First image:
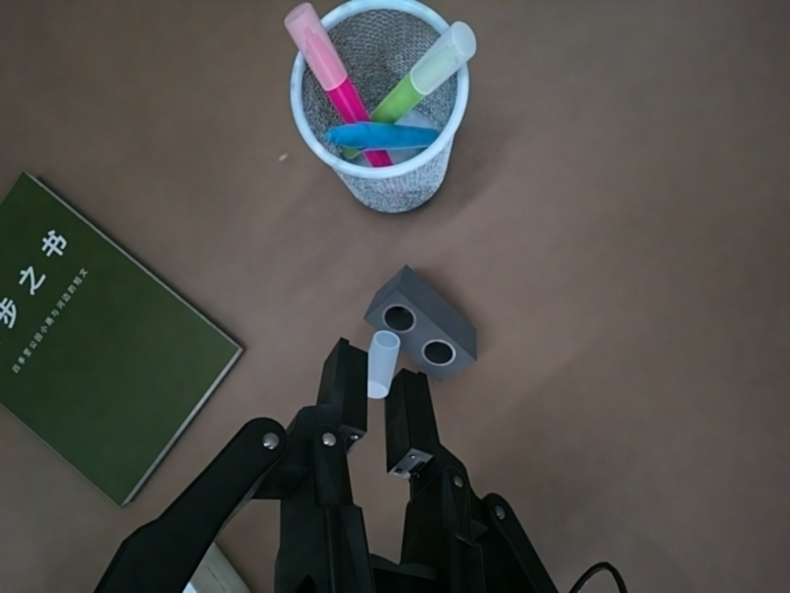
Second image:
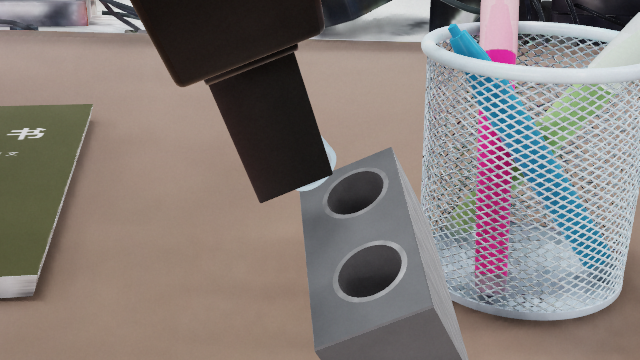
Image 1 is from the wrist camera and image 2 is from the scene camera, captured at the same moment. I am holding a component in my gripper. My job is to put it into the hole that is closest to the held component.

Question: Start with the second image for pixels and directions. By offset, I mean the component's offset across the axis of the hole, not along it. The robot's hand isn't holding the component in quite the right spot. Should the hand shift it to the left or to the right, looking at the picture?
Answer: It should shift it to the right.
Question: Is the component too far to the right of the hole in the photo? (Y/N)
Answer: N
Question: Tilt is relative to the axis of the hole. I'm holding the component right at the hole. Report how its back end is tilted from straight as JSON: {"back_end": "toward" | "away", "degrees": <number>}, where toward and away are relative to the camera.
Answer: {"back_end": "toward", "degrees": 5}
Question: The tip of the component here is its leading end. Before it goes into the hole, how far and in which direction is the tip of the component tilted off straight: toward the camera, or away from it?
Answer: 5° away from the camera
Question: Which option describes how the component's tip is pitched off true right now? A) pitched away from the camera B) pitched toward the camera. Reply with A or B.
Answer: A
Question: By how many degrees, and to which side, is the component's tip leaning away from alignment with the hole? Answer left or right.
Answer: 9 degrees, right
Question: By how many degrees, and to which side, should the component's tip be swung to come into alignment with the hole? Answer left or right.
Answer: 9 degrees, left
